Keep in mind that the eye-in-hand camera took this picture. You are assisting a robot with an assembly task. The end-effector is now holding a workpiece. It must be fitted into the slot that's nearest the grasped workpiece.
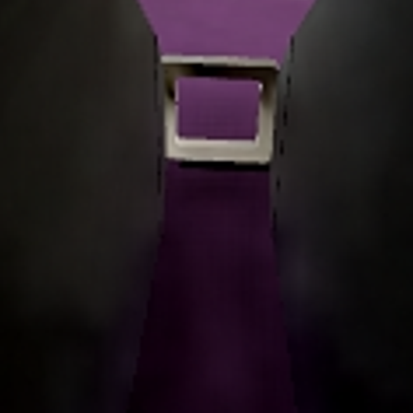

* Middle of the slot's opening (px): (255, 162)
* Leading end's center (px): (215, 156)
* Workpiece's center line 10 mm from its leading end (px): (218, 85)
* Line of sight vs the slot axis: 52 degrees
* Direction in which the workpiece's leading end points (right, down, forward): [0.00, 0.89, 0.46]
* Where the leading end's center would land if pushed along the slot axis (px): (215, 176)
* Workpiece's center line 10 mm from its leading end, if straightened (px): (218, 87)
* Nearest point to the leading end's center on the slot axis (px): (256, 142)

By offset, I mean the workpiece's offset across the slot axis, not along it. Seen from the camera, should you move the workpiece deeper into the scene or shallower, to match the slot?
Deeper

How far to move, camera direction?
3 mm away from the camera.

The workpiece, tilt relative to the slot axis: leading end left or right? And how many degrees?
0 degrees
